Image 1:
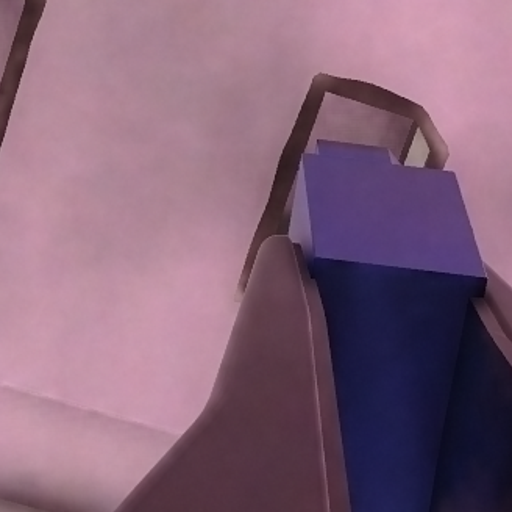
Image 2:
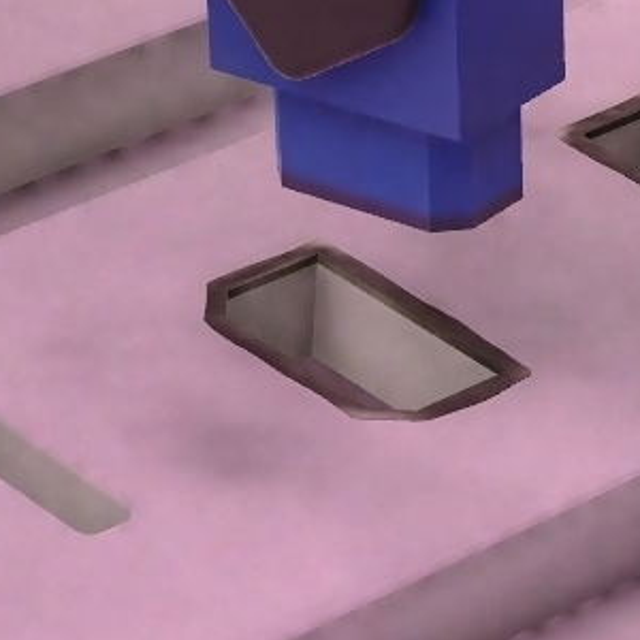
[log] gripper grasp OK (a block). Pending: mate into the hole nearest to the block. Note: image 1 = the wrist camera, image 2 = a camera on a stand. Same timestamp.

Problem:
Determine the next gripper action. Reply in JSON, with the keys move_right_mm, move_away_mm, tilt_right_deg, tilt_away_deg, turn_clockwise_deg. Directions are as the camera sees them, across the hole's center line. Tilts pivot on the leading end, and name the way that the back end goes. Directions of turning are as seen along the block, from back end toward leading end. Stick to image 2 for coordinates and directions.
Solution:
{"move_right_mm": -1.9, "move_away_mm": -0.2, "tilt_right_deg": 5, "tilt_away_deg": -4, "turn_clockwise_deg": 11}
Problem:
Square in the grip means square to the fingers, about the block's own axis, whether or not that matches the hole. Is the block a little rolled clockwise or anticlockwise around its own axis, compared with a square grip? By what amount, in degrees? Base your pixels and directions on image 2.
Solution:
Clockwise, 1°
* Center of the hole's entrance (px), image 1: (346, 209)
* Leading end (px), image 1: (348, 236)
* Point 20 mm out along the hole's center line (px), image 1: (371, 289)
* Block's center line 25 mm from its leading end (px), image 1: (374, 392)
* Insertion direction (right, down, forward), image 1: [-0.08, -0.29, 0.95]
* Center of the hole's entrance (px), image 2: (353, 336)
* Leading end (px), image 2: (390, 189)
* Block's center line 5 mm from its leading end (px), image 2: (388, 122)
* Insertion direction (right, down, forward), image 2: [-0.06, 0.85, 0.52]
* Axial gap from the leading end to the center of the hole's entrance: 12 mm
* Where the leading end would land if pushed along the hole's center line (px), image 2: (380, 336)
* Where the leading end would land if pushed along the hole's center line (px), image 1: (335, 192)
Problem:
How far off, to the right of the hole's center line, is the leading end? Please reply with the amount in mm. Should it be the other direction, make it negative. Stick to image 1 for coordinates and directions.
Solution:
-1
